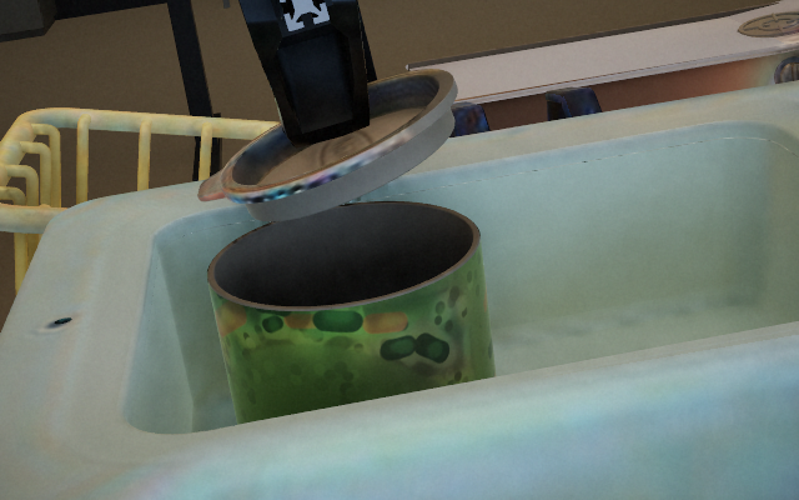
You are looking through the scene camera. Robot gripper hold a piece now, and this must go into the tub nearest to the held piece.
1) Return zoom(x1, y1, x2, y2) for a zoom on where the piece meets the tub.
zoom(120, 10, 580, 470)
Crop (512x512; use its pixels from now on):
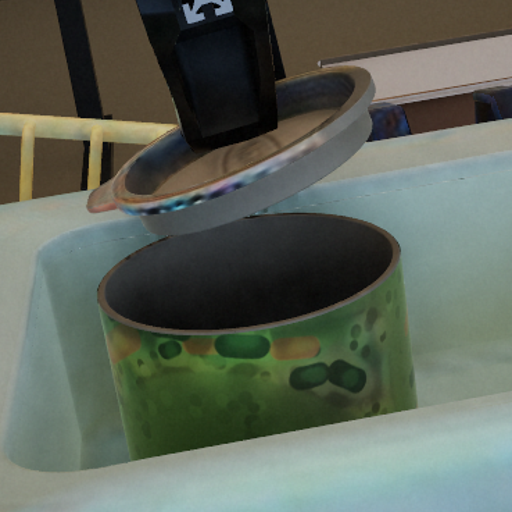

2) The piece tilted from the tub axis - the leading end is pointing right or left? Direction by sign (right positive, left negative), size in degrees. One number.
15

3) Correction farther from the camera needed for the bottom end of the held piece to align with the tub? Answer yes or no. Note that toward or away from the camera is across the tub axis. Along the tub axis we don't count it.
no
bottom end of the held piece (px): (254,172)
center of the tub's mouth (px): (248,266)
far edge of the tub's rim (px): (241,219)
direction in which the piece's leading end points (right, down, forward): [0.39, 0.85, 0.35]
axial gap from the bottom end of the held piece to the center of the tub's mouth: 11 mm
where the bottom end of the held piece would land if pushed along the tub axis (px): (261,220)
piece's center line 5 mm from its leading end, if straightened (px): (250,150)
